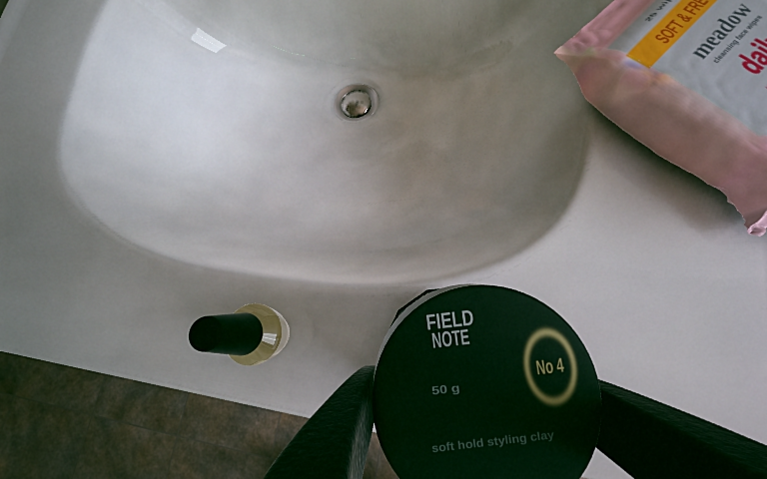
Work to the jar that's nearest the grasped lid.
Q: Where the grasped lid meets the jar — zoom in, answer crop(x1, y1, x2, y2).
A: crop(320, 129, 670, 479)
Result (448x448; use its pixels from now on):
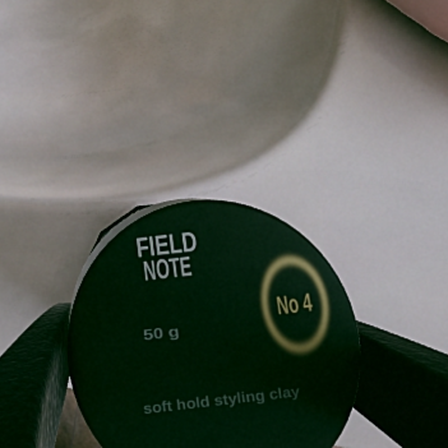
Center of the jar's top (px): [169, 292]
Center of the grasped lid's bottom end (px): [194, 324]
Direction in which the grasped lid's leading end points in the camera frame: [0.00, 0.11, 0.99]
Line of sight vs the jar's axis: 6.0°
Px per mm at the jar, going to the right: 2.8
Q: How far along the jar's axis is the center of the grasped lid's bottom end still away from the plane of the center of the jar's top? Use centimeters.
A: Unclear from nearly end-on: roughly 2.3 to 4.1 cm. A side view would settle it.
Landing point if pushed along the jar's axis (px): [184, 311]
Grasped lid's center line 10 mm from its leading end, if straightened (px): [199, 330]
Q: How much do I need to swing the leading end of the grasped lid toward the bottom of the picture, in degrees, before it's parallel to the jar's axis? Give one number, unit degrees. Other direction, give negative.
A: 7.9
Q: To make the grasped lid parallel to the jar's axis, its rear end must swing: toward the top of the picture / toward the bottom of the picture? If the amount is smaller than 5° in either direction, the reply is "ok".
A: Up
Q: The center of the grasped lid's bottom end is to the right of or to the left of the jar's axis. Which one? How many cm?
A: 0.5 cm right
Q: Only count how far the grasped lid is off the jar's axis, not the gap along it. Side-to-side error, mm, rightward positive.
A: 5 mm
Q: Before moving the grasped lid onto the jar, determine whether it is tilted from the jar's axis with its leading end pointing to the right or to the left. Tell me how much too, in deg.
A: 7.0° left
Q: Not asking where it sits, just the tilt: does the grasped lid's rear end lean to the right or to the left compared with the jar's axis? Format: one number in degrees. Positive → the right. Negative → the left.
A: 7.0
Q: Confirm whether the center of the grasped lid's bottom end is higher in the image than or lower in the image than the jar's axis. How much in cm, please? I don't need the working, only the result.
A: 0.6 cm lower
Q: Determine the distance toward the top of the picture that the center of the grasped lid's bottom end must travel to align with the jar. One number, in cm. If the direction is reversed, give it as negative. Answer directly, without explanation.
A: 0.6
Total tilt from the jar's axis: 10.6°
